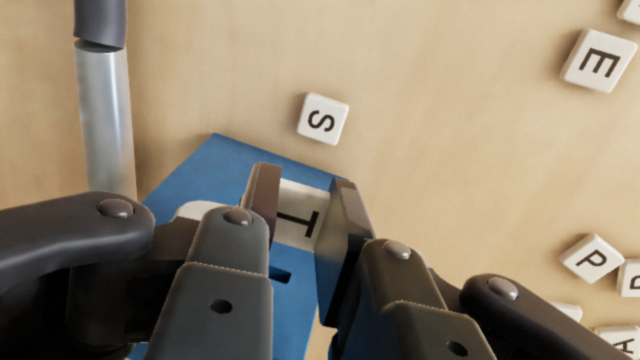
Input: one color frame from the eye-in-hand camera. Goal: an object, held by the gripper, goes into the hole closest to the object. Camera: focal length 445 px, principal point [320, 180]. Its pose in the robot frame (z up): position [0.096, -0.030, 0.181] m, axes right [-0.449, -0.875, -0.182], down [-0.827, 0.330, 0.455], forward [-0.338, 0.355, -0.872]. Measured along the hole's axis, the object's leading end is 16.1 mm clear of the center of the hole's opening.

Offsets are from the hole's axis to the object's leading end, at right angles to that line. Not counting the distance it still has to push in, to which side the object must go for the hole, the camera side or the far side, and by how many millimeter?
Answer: To the far side, 3.9 mm.

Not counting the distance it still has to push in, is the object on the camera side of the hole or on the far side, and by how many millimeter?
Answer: On the camera side, 3.9 mm.

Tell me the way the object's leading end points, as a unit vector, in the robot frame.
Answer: [-0.73, 0.69, 0.00]

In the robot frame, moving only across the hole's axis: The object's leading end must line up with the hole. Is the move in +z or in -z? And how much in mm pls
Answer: -z, 3.5 mm

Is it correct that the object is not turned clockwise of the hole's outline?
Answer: Yes

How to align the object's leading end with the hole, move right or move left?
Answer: Left

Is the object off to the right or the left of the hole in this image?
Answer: The right

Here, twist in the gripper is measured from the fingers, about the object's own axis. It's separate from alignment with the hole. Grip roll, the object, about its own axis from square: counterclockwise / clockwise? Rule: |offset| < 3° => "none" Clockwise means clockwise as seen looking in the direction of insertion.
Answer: Clockwise
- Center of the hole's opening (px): [259, 267]
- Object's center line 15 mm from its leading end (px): [300, 200]
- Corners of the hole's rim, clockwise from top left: [231, 251], [291, 273], [287, 284], [225, 262]
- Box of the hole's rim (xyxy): [225, 251, 291, 284]
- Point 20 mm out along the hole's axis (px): [274, 218]
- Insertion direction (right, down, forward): [-0.28, 0.82, 0.49]
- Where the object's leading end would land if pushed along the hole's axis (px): [274, 281]
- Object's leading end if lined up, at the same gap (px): [271, 228]
